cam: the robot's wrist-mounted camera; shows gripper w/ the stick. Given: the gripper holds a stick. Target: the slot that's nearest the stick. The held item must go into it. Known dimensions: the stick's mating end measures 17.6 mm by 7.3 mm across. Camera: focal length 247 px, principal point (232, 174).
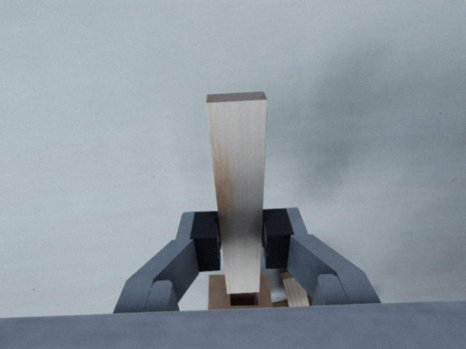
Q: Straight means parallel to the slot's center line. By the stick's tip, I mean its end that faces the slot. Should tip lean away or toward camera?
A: away
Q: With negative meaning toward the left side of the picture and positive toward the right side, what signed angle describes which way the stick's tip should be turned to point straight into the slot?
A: -9°
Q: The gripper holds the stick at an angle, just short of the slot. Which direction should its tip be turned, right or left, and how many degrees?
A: Left, 9 degrees
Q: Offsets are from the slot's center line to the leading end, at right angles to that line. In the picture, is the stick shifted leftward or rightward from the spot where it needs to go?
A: It's shifted leftward.
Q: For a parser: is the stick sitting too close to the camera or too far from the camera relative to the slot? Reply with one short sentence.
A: It is too close to the camera.
